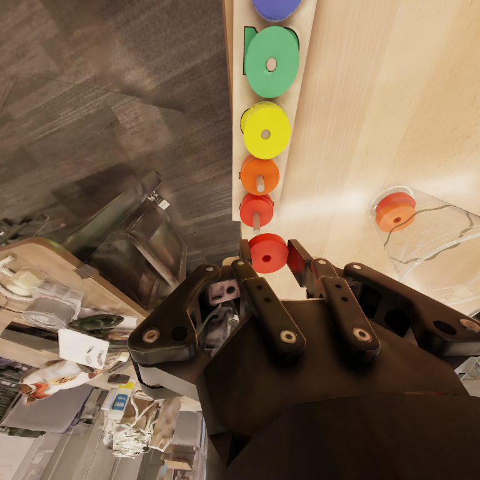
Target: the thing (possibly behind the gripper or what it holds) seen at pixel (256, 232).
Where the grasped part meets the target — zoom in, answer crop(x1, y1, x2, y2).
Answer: crop(230, 180, 330, 280)
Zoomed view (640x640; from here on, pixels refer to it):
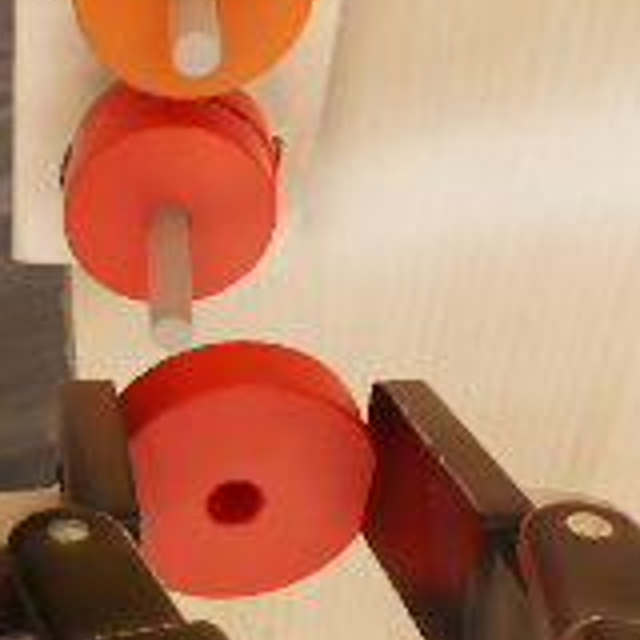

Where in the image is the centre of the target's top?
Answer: (172, 335)

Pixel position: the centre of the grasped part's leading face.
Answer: (226, 450)

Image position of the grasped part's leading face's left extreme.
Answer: (92, 468)

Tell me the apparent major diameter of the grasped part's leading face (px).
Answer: 273 px

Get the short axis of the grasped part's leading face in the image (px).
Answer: 206 px

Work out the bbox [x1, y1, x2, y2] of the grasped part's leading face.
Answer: [91, 338, 361, 549]

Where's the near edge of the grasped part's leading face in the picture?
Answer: (218, 339)

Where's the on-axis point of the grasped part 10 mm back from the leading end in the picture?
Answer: (239, 499)

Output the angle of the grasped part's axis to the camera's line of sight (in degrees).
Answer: 41°

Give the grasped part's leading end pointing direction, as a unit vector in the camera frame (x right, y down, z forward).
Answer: [-0.06, -0.59, 0.81]

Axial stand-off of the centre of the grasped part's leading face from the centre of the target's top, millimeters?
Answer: 26.7 mm

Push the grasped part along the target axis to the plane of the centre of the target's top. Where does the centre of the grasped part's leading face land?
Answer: (214, 327)

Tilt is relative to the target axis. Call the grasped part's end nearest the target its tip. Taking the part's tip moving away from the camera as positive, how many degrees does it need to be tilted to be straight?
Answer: -4°

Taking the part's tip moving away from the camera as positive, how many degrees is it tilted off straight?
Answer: 4°

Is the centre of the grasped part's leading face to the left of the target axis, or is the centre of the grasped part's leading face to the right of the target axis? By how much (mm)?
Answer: Right, 6.4 mm

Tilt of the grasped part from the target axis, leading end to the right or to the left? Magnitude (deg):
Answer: Left, 6°

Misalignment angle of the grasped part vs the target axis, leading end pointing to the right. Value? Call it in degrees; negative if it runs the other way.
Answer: -6
